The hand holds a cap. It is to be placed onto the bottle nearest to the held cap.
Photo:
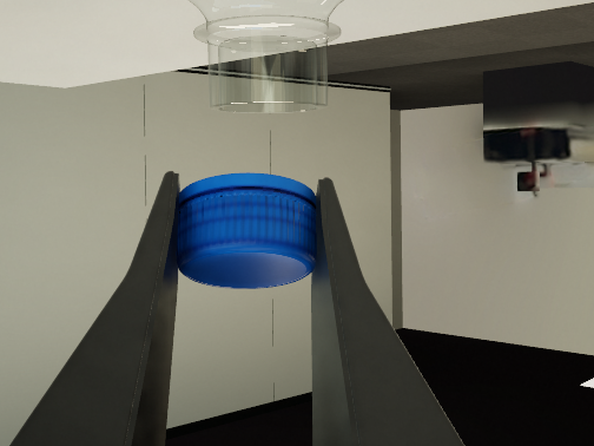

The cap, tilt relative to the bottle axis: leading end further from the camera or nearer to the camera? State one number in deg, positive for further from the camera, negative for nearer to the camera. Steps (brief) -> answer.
If it were straight, the cap would be seen about 91° from end-on
It's seen about 68° from end-on
Its back end leans 91 - 68 = 23° nearer to the camera, so its leading end points further from the camera
=> 23
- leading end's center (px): (246, 201)
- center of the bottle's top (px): (268, 108)
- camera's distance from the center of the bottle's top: 17.2 cm
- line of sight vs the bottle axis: 85 degrees
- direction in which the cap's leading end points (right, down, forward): [-0.03, -0.92, 0.39]
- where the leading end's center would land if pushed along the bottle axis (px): (245, 110)
